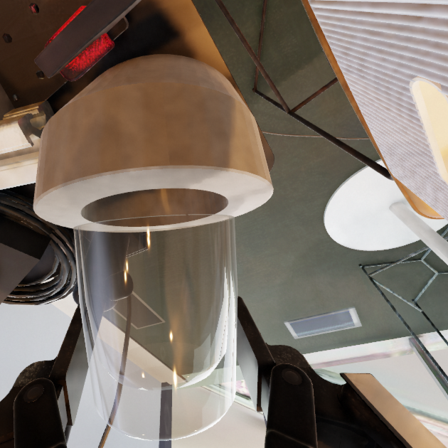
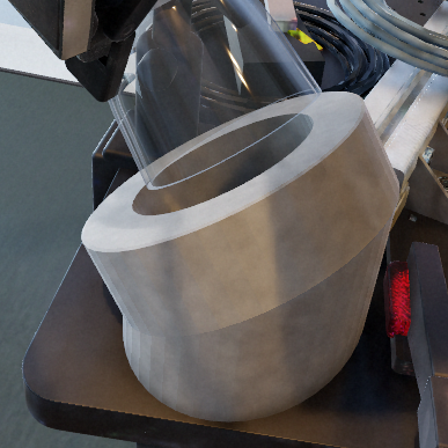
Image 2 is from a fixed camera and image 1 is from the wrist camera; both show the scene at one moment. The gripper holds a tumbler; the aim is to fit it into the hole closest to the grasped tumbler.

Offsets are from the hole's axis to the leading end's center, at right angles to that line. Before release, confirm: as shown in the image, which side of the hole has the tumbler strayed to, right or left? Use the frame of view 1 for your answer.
Left
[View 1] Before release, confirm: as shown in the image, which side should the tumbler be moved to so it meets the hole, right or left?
Right
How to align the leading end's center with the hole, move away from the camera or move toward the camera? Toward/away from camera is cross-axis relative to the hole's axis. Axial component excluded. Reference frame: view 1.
away
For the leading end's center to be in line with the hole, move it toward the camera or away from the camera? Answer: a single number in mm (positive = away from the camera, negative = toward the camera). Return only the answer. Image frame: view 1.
13
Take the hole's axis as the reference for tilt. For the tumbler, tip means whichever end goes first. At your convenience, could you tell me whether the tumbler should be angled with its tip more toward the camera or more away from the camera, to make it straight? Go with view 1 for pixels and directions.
Away
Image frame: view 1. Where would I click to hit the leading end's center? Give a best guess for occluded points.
[154, 224]
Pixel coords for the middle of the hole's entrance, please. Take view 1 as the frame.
[155, 212]
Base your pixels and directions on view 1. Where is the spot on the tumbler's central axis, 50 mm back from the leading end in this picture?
[161, 337]
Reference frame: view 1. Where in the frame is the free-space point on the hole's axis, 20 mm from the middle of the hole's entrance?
[158, 249]
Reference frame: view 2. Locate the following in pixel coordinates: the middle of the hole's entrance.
[222, 160]
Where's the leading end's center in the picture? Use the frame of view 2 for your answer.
[234, 136]
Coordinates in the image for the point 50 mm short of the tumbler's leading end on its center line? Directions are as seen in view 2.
[171, 23]
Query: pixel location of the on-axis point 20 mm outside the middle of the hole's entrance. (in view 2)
[201, 117]
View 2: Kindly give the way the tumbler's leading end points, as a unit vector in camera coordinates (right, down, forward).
[0.48, 0.87, 0.12]
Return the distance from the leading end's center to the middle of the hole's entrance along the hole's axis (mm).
9 mm
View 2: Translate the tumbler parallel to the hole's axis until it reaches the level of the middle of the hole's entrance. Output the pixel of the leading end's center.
[244, 157]
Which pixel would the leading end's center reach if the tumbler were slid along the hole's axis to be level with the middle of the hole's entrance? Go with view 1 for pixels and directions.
[153, 206]
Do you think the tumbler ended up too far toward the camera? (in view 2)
Yes
